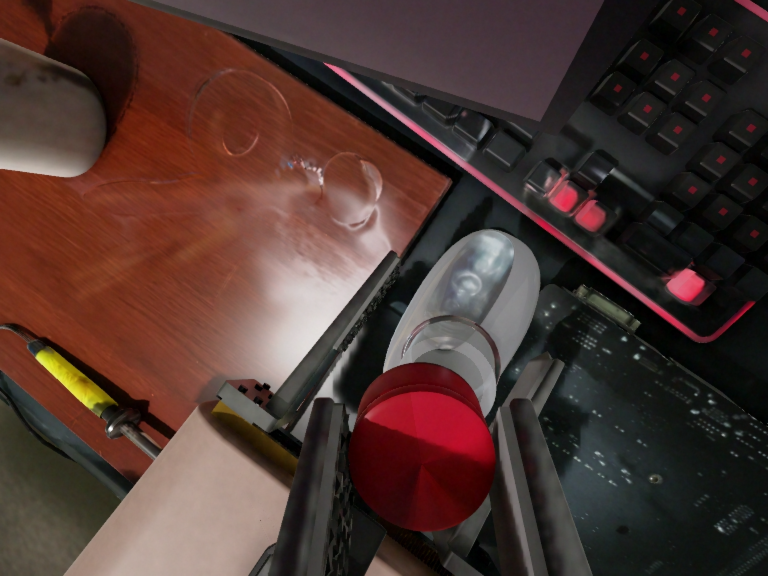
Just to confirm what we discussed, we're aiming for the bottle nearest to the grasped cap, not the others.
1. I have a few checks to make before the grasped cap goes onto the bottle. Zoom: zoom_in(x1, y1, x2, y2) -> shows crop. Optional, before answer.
zoom_in(290, 320, 540, 570)
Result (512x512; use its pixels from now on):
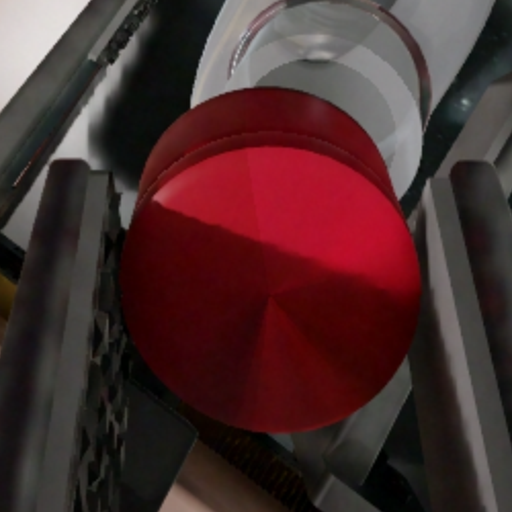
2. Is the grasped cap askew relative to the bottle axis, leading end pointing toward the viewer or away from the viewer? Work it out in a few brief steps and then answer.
Leading end at [266, 211]
10 mm back along its center line: [268, 254]
If it were straight, that would be at [252, 254]
The difference has a component of 4.9 px toward the viewer
At about 8.64 px/mm, that's 4.9 / 8.64 = 0.6 mm
Its rear end leans asin(0.6 / 10) = 3° that way, so its leading end points away from the viewer
Answer: Away
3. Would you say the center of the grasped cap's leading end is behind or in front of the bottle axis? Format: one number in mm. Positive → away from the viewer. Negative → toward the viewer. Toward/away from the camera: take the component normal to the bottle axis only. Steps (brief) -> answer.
Leading end at [266, 211], bottle at [316, 134]
Gap along the axis ≈ 5.9 mm
Pushed straight on, it lands at [273, 189]
Its miss has a component of 66.5 px away from the viewer
Scale that way ≈ 7.59 px/mm
Offset = 66.5 / 7.59 = 8.8 mm
Answer: 8.8
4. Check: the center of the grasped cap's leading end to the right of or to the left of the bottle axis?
Left
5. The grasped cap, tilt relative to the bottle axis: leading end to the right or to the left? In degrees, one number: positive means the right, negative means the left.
-9
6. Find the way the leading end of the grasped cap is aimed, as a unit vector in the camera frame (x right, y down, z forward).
[0.07, -0.12, 0.99]
